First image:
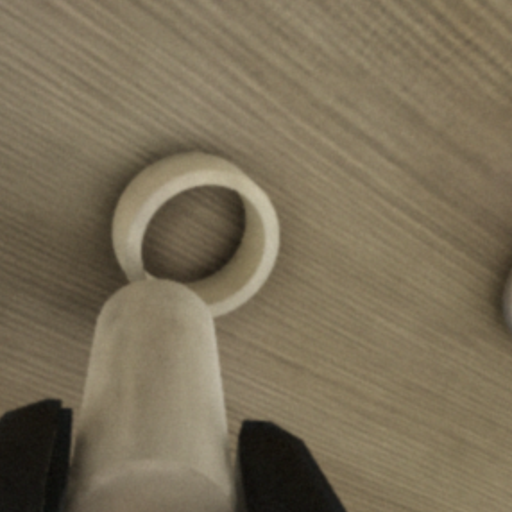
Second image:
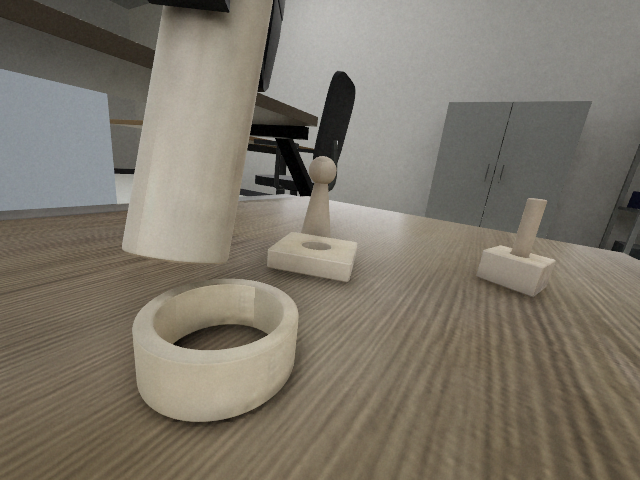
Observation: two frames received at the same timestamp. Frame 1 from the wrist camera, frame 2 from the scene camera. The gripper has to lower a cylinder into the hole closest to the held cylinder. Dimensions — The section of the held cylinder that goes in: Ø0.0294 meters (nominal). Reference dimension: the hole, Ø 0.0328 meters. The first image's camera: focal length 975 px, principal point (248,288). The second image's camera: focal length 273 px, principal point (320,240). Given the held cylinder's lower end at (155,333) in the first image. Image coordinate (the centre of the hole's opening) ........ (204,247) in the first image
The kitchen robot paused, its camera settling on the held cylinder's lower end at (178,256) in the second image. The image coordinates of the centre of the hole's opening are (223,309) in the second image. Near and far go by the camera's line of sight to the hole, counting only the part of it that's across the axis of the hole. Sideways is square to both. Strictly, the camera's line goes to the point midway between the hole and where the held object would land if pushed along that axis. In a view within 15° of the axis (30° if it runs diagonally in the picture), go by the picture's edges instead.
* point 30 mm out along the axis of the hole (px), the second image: (225,199)
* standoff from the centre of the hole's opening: 8.5 mm
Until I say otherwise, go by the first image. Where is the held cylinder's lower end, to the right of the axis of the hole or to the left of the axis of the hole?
left
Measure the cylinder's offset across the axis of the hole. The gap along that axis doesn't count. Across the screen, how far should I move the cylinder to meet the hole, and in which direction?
15.7 mm to the right
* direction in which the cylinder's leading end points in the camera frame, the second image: [-0.17, 0.99, 0.01]
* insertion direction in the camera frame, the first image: [-0.33, -0.39, 0.86]
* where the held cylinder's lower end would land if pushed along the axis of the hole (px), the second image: (179,280)
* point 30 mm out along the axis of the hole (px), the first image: (243,294)
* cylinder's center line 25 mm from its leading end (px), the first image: (154,374)
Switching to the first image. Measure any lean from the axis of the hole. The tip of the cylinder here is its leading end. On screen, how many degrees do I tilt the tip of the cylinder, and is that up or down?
5°, up
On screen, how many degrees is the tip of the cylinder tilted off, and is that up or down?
5°, down
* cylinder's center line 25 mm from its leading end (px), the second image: (192,177)
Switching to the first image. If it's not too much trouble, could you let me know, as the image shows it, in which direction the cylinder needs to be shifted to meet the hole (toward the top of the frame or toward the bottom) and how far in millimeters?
Toward the top of the frame, 17.6 mm
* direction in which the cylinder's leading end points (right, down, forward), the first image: [-0.08, -0.33, 0.94]
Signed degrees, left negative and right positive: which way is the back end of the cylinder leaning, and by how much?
-15°
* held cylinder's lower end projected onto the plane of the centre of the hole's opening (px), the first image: (147,318)
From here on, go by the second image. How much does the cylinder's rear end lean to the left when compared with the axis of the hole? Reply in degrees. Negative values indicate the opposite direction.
-10
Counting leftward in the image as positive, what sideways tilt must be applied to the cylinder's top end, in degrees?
10°
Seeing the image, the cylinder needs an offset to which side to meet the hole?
The right
